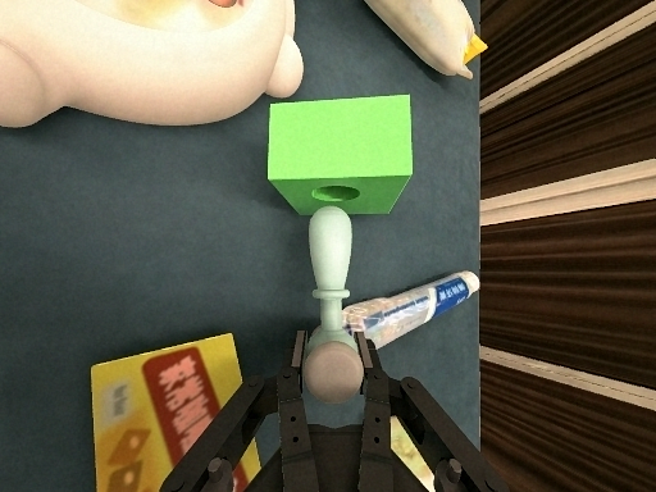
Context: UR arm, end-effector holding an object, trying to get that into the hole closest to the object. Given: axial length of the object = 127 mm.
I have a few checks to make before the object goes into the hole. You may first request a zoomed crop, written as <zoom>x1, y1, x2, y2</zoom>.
<zoom>230, 170, 440, 380</zoom>
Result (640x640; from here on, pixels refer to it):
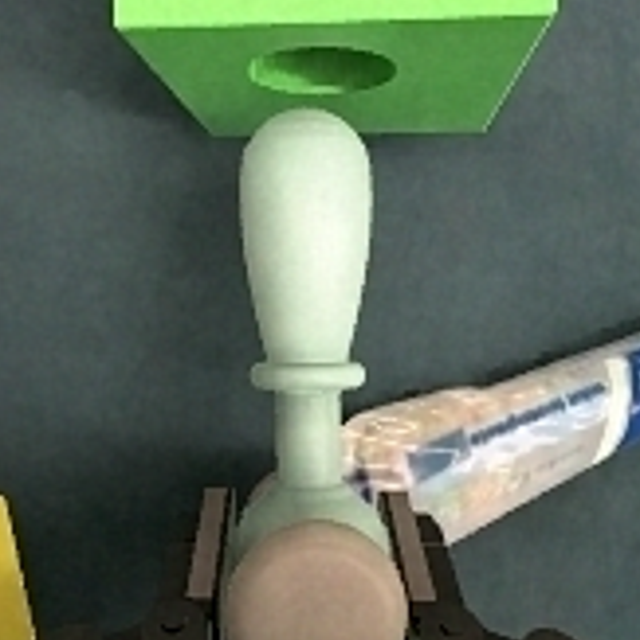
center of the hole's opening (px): [322, 72]
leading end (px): [304, 109]
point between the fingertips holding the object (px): [305, 534]
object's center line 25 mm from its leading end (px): [305, 207]
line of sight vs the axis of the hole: 71°
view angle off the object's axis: 73°
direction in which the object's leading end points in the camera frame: [-0.01, -0.99, 0.14]
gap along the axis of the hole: 2 mm
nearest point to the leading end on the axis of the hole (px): [321, 82]
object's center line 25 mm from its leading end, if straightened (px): [304, 207]
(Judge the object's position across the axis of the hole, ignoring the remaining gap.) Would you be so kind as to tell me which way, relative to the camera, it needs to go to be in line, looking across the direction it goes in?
Toward the camera
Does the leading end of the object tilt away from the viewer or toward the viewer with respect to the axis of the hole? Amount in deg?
1° away
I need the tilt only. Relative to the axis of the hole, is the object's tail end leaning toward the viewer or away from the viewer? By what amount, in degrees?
1° toward
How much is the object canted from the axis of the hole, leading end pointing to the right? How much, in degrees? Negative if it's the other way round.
-1
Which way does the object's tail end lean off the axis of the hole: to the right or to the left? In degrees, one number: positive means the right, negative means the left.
+1
